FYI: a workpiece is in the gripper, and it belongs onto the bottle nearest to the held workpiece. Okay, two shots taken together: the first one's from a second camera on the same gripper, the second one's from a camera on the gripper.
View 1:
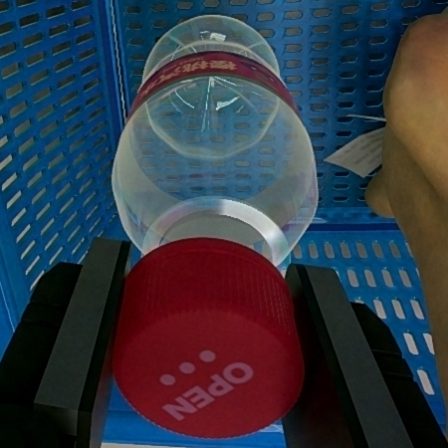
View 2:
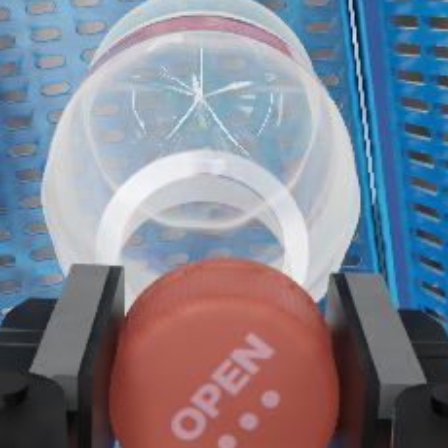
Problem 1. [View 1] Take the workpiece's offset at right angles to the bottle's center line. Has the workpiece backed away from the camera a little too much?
No

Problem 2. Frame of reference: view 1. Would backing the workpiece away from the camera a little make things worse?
No

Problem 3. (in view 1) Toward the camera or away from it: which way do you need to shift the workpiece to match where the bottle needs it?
Away

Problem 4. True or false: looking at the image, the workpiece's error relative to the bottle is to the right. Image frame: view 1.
False

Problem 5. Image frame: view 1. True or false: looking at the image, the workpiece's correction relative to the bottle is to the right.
True

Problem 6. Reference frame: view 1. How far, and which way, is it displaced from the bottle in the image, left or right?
1.9 mm left
